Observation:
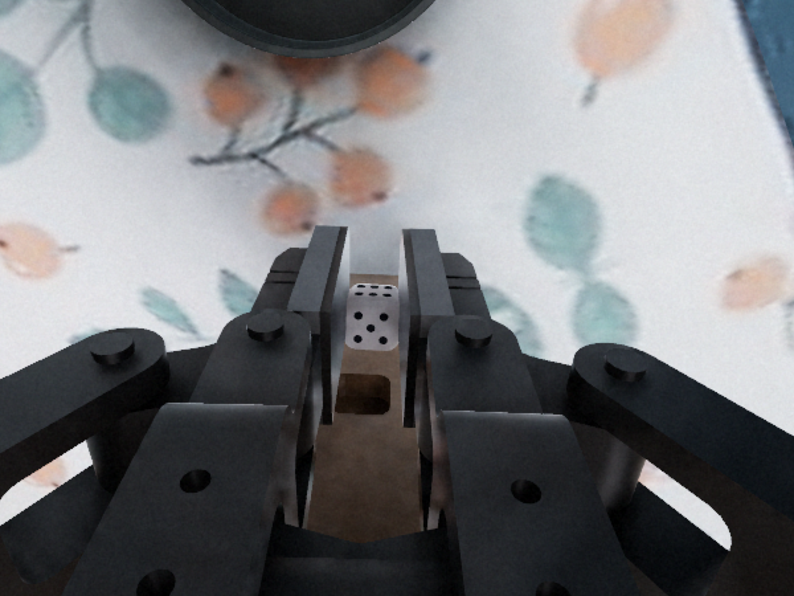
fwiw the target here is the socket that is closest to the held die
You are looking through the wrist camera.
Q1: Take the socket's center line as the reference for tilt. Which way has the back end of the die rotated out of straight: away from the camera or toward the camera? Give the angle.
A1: Away from the camera, 9°

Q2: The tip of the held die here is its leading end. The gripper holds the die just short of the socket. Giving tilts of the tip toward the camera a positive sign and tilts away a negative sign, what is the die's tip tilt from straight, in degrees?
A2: +9°

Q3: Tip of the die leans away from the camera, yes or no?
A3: No

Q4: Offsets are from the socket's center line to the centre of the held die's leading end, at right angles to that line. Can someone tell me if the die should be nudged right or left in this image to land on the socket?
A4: It should be nudged left.

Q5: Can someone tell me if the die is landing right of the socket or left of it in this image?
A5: It's landing right of it.

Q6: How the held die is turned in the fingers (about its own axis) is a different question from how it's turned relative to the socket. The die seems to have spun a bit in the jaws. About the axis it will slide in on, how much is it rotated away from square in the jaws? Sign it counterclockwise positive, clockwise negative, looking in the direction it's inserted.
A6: -4°

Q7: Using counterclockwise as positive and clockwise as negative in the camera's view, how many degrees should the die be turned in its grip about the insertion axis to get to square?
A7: +4°

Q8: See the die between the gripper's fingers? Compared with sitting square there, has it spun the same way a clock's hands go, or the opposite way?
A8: It has spun the same way as a clock's hands, by 4°.
